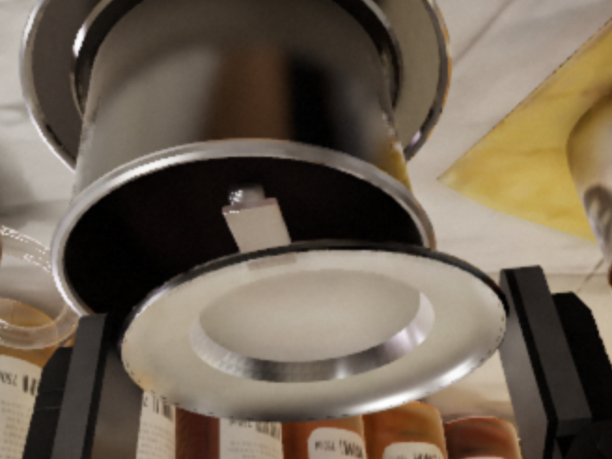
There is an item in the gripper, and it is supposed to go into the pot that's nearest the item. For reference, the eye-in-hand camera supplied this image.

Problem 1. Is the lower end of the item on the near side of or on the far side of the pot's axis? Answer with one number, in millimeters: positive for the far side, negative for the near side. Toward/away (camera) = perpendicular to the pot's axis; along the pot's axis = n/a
-0.9

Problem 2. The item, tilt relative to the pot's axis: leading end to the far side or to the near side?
Near side

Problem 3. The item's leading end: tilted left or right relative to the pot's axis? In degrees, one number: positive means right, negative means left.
-0.7

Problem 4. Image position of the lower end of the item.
(309, 306)

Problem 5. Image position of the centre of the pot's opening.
(246, 277)

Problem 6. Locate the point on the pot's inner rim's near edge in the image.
(232, 157)

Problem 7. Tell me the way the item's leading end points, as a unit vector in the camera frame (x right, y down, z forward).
[-0.07, -0.89, 0.45]

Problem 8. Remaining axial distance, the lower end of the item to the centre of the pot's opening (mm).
8.0 mm

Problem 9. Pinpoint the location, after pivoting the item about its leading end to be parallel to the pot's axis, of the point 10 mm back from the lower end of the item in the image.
(312, 352)

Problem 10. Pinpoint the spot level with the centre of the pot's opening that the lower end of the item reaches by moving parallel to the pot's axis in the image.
(306, 271)

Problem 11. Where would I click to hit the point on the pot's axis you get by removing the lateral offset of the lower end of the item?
(247, 312)

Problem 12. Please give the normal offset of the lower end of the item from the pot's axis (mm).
12.0
